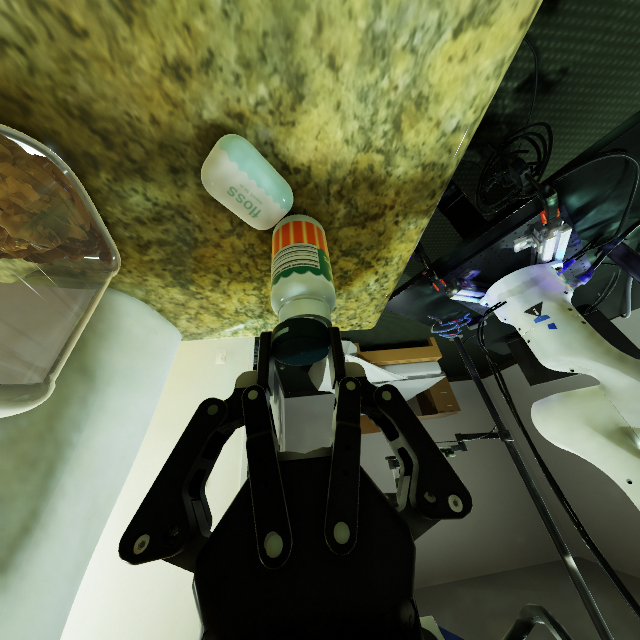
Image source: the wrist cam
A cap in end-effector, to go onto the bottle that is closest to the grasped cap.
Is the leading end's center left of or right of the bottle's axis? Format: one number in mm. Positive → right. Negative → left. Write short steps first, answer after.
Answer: Leading end at (300, 335), bottle at (305, 329)
Gap along the axis ≈ 3.2 mm
Pushed straight on, it lands at (300, 331)
Its miss has a component of 5.7 px left
Scale that way ≈ 1.39 px/mm
Offset = 5.7 / 1.39 = 4.1 mm
Final answer: -4.1
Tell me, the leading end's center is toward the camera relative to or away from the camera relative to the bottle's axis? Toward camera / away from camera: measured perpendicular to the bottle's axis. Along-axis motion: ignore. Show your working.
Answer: Leading end at (300, 335), bottle at (305, 329)
Gap along the axis ≈ 3.2 mm
Pushed straight on, it lands at (300, 331)
Its miss has a component of 1.5 px away from the camera
Scale that way ≈ 0.7 px/mm
Offset = 1.5 / 0.7 = 2.1 mm
Final answer: Away
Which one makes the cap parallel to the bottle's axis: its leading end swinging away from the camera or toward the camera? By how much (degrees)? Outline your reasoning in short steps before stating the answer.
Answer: Leading end at (300, 335)
10 mm back along its center line: (301, 347)
If it were straight, that would be at (301, 347)
The difference has a component of 0.6 px toward the camera
At about 0.64 px/mm, that's 0.6 / 0.64 = 0.9 mm
Its back end leans asin(0.9 / 10) = 5° that way, so its leading end points away from the camera
Final answer: Toward, 5 degrees
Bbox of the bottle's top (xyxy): [278, 314, 332, 341]
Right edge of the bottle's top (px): (332, 327)
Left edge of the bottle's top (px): (278, 331)
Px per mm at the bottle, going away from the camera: 0.7
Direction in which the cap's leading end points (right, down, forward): [-0.09, -0.78, 0.62]
